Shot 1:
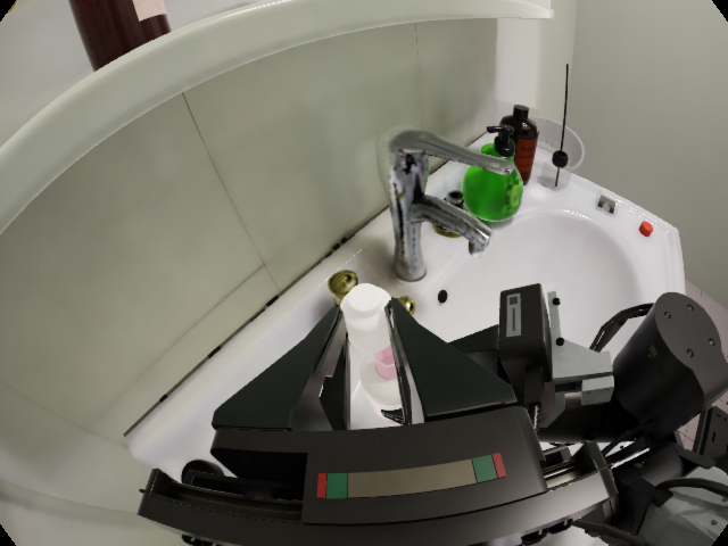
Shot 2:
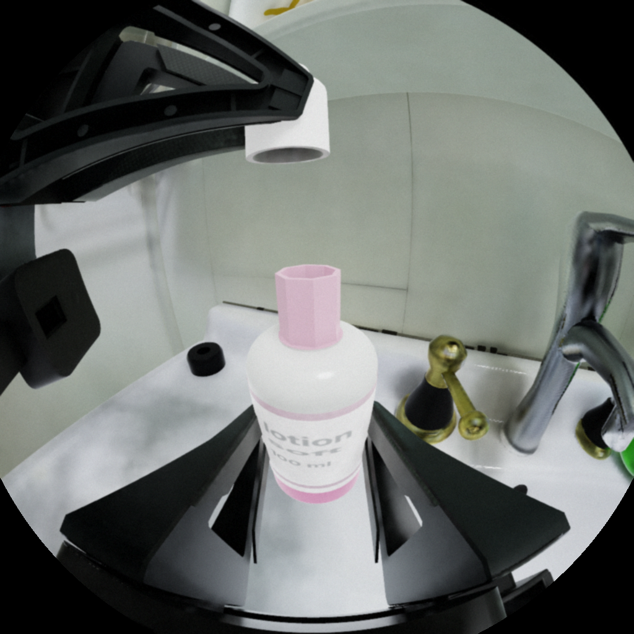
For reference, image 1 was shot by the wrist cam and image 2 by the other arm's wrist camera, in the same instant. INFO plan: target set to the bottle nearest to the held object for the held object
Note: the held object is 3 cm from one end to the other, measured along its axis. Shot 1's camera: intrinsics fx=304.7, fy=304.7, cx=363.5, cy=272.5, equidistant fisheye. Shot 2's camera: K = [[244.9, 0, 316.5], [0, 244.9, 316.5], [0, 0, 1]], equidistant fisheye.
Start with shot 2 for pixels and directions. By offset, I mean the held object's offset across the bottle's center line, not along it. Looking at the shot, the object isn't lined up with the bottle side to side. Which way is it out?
Left

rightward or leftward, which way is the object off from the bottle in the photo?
leftward

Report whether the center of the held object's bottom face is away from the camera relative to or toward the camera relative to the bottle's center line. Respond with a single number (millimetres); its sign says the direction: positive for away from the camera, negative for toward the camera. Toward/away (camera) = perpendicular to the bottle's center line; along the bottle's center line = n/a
5

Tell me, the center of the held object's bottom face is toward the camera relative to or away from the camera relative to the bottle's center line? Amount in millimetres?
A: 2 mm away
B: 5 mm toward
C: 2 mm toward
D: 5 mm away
D
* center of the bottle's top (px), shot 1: (388, 353)
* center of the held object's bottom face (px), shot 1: (371, 330)
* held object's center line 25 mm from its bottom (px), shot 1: (365, 302)
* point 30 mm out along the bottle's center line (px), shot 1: (384, 328)
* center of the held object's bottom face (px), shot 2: (287, 156)
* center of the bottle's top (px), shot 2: (307, 271)
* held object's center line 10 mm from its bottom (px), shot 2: (286, 125)
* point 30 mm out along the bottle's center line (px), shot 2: (303, 163)
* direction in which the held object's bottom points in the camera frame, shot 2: [0.04, 0.90, 0.43]
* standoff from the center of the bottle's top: 33 mm
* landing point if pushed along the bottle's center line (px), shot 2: (292, 267)
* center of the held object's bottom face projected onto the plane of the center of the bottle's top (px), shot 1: (378, 358)
